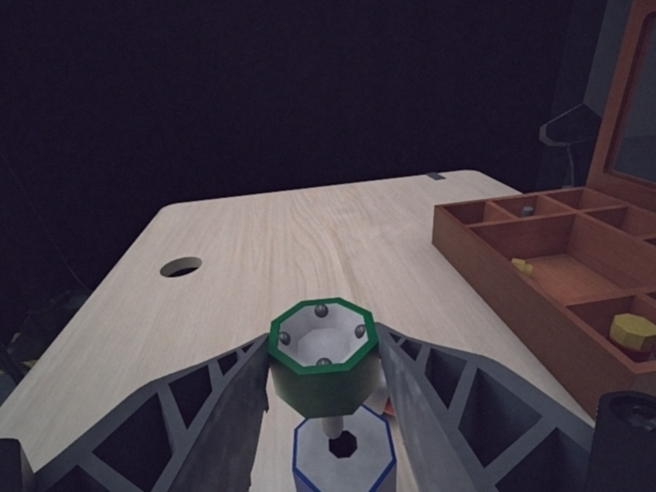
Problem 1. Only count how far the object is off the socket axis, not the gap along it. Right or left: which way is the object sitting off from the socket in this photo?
left

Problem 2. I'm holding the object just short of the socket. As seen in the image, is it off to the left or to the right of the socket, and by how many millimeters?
To the left, 2.9 mm

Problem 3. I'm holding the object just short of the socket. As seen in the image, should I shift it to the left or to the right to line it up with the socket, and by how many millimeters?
To the right, 2.9 mm

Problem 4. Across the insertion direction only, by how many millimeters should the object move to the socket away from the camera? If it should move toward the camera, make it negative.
+2.0 mm
